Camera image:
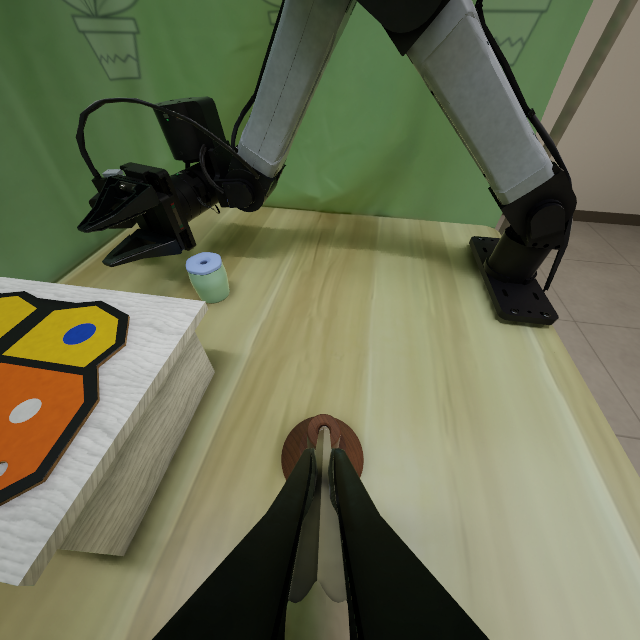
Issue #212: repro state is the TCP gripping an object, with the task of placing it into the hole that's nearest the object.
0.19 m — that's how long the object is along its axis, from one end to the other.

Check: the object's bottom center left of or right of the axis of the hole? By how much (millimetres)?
Right, 0.5 mm

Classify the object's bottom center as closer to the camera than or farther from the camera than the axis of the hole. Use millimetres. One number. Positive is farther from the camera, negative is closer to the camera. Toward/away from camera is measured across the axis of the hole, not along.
-2.9

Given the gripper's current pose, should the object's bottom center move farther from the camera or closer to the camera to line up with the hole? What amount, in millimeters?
Farther, 2.9 mm

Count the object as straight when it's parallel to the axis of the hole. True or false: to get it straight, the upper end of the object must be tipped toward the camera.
False

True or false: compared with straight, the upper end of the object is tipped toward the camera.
True

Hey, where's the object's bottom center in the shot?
x=324, y=430

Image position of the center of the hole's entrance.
x=323, y=429

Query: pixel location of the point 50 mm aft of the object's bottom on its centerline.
x=323, y=442

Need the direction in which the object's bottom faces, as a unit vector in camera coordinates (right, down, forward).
[0.02, 0.27, 0.96]

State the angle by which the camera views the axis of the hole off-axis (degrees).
21.4°
